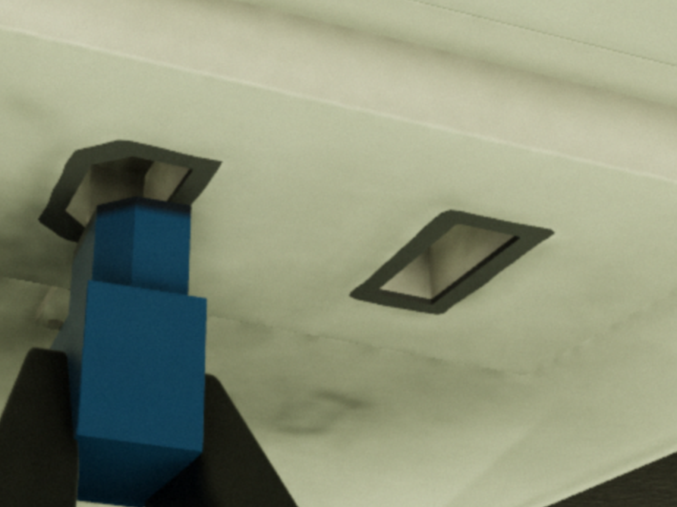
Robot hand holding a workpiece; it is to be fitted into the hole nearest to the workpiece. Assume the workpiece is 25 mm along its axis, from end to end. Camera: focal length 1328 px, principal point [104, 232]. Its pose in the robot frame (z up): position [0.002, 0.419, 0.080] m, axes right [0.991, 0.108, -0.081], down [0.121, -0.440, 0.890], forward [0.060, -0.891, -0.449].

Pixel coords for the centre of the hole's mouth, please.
[121, 200]

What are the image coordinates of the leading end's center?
[126, 235]

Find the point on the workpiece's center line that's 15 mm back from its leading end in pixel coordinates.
[118, 372]

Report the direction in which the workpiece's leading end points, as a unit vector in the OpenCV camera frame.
[0.06, -0.89, 0.45]

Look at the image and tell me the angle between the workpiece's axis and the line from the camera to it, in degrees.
63

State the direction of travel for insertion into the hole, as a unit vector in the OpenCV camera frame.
[0.08, -0.89, 0.45]

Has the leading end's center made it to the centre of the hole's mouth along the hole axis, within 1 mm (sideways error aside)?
No

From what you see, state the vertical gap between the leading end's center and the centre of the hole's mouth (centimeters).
0.31

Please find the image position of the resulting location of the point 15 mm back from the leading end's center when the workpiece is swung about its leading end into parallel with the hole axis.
[115, 371]

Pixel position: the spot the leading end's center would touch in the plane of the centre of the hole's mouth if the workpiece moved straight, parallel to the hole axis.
[128, 209]

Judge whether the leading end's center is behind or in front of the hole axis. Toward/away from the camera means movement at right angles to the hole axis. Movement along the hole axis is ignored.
Behind

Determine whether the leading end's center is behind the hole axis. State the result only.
Yes

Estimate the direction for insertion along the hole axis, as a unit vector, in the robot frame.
[0.00, 0.00, -1.00]

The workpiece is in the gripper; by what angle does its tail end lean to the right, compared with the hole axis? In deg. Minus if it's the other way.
1

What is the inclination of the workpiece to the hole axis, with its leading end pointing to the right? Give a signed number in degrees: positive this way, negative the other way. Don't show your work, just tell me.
-1

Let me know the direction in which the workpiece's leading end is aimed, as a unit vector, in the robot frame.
[-0.02, 0.00, -1.00]

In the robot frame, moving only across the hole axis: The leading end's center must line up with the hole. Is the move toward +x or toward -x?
-x

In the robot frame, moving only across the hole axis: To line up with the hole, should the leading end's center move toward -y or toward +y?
+y

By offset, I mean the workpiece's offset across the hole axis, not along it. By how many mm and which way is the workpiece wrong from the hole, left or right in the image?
0.9 mm right
